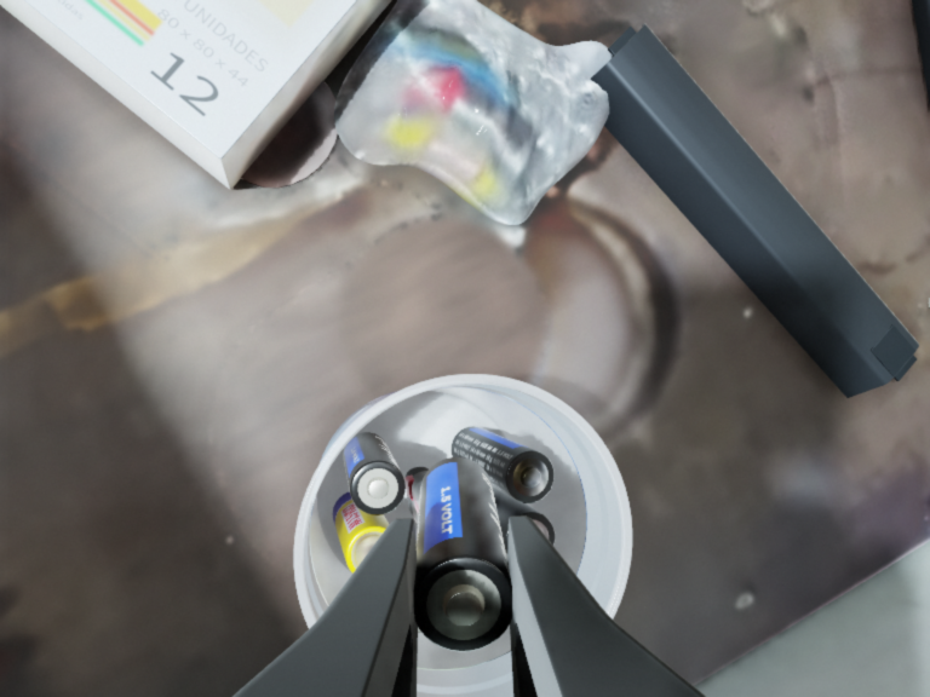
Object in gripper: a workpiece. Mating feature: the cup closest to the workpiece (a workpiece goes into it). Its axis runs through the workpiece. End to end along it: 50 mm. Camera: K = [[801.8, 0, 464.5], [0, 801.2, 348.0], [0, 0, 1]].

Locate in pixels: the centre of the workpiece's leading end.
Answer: (456, 491)

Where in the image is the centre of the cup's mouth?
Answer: (471, 548)

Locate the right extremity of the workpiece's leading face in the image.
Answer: (492, 491)

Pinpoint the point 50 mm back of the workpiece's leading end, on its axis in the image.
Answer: (464, 609)

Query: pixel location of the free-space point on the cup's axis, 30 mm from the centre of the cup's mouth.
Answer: (507, 587)

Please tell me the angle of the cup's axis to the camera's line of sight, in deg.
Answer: 20.1 degrees

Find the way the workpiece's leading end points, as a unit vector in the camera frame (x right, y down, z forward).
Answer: [-0.03, -0.14, 0.99]

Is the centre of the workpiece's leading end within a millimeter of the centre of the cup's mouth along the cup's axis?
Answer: no

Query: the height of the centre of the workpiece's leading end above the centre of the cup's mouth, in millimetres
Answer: 28.3 mm

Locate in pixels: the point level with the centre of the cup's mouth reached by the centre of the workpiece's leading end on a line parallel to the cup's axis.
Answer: (429, 467)

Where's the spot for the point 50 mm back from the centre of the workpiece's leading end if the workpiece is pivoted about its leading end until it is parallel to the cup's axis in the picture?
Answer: (535, 560)

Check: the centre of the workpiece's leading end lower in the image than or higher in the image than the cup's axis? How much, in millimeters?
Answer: higher, 19.2 mm

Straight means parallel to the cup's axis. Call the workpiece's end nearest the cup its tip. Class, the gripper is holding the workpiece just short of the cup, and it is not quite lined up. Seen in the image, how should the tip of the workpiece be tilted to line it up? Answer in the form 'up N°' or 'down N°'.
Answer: down 7.3°

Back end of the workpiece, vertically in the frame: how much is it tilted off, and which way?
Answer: 7.3°, down
